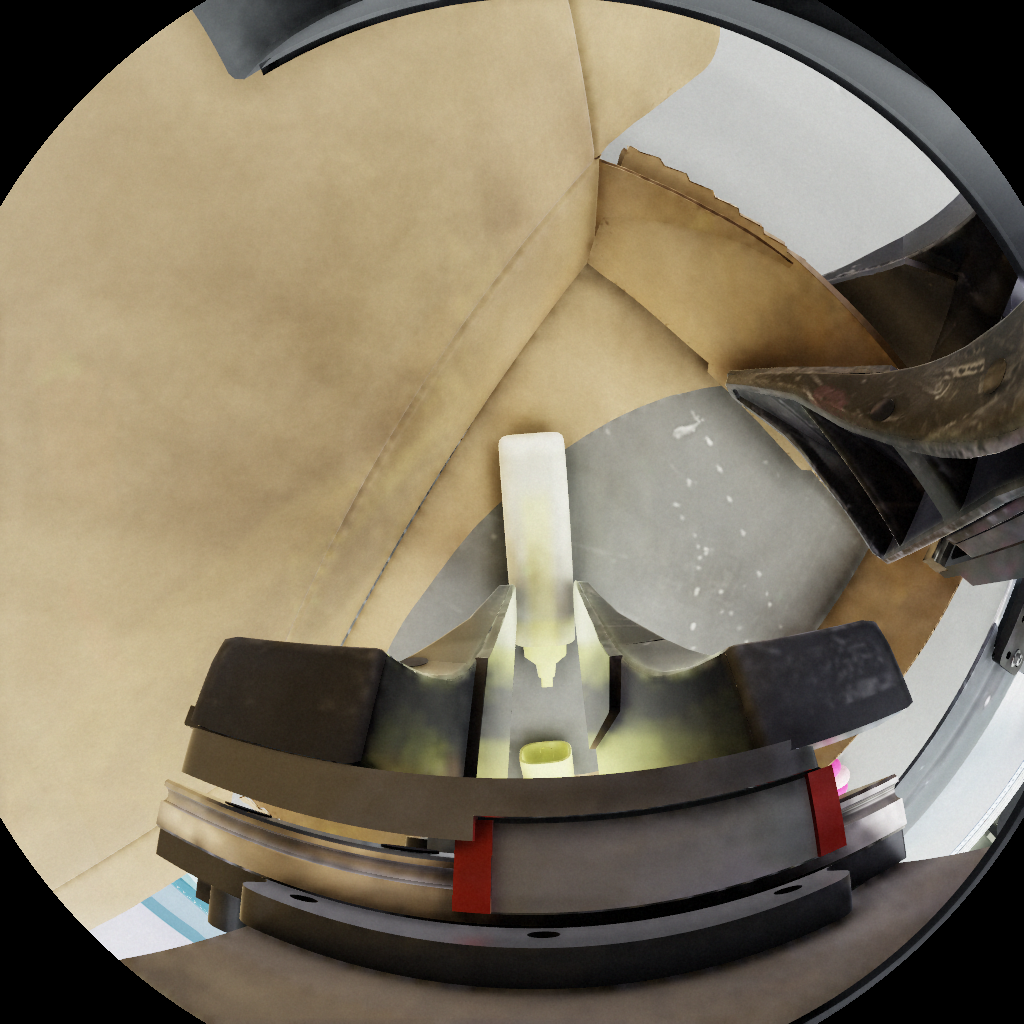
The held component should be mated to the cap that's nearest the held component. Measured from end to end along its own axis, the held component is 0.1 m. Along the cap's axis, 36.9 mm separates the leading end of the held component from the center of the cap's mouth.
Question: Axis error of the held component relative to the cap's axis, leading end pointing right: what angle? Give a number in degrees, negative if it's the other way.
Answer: -4

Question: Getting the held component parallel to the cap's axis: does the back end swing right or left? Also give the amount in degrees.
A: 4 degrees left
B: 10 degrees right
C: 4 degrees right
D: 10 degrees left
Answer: A

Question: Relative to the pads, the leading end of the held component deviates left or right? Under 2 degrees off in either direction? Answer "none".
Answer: none

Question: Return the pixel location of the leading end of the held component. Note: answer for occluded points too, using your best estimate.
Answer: (547, 686)

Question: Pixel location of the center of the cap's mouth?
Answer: (545, 752)

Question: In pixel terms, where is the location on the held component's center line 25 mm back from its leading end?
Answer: (544, 632)

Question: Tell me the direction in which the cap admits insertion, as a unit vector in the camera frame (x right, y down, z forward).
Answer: [0.16, 0.98, 0.15]

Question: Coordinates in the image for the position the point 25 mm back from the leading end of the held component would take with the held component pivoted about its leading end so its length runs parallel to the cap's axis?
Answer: (539, 633)

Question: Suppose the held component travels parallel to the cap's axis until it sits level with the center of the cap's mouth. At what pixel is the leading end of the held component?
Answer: (556, 750)
